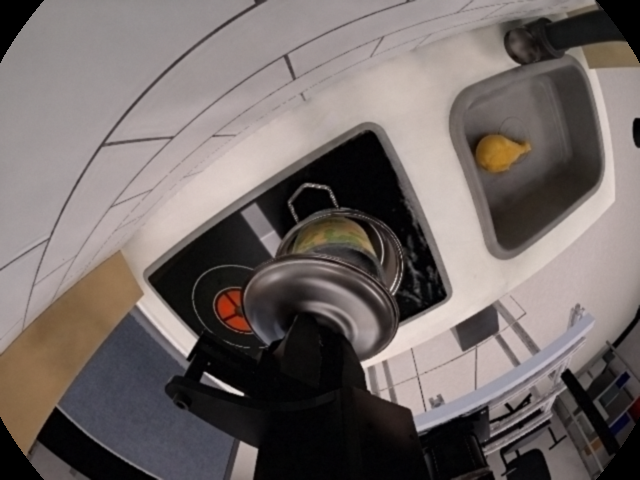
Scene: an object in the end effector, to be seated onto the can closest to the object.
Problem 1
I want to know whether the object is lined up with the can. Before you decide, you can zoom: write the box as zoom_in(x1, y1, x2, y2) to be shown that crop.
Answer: zoom_in(170, 140, 440, 410)
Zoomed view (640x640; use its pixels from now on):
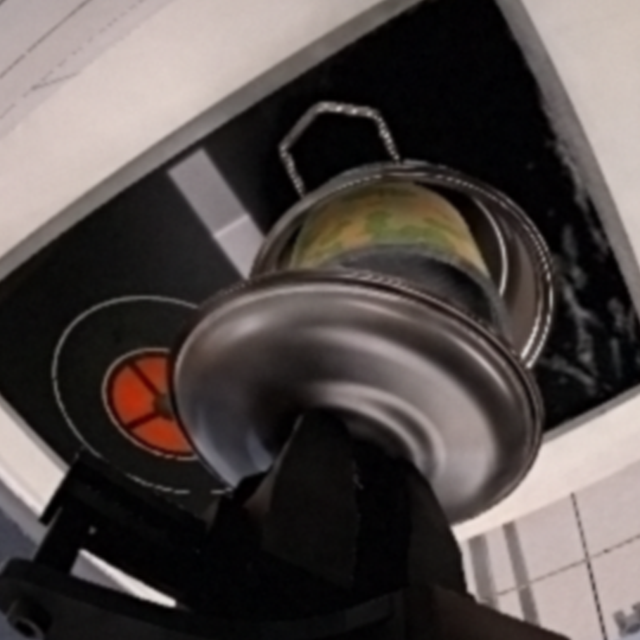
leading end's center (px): (347, 428)
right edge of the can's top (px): (514, 349)
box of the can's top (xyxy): [270, 243, 513, 446]
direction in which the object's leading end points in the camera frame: [0.16, -0.49, 0.86]
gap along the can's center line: 27.0 mm
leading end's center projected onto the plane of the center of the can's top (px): (349, 363)

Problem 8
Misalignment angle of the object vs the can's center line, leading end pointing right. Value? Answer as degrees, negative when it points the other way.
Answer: 9

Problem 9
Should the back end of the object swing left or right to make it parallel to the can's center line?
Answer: right

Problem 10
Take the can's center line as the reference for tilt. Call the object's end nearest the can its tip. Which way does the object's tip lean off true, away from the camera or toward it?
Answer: Toward

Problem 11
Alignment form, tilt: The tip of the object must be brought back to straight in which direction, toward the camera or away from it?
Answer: The tip must be brought back 6° away from the camera.

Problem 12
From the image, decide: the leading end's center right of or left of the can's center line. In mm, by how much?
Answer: left, 12.0 mm
